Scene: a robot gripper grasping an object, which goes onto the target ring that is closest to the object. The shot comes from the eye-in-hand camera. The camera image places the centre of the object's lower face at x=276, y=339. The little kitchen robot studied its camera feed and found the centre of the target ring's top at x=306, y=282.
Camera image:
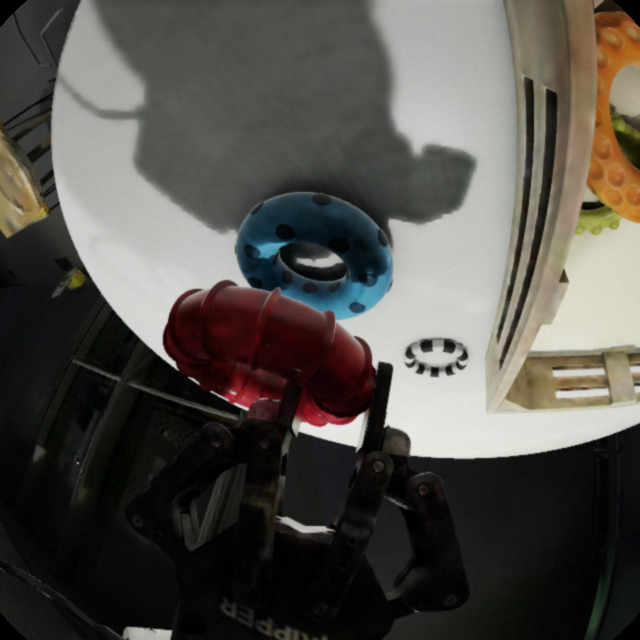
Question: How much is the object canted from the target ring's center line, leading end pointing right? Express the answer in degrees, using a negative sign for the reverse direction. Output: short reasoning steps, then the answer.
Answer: Leading end at x=276, y=339
30 mm back along its center line: x=255, y=397
If it were straight, that would be at x=257, y=398
The difference has a component of 1.4 px left
At about 2.32 px/mm, that's 1.4 / 2.32 = 0.6 mm
Its rear end leans asin(0.6 / 30) = 1° that way, so its leading end points right
So: 1
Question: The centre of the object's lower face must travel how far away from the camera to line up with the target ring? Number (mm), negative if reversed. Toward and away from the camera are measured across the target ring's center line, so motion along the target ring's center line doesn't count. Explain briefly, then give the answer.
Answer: Leading end at x=276, y=339, target ring at x=306, y=282
Gap along the axis ≈ 45.5 mm
Pushed straight on, it lands at x=301, y=270
Its miss has a component of 10.3 px towards the camera
Scale that way ≈ 1.12 px/mm
Offset = 10.3 / 1.12 = 9.2 mm
So: 9.2
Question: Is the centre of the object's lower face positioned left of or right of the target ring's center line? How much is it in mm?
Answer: Left, 4.9 mm
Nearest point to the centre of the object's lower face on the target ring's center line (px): x=283, y=350
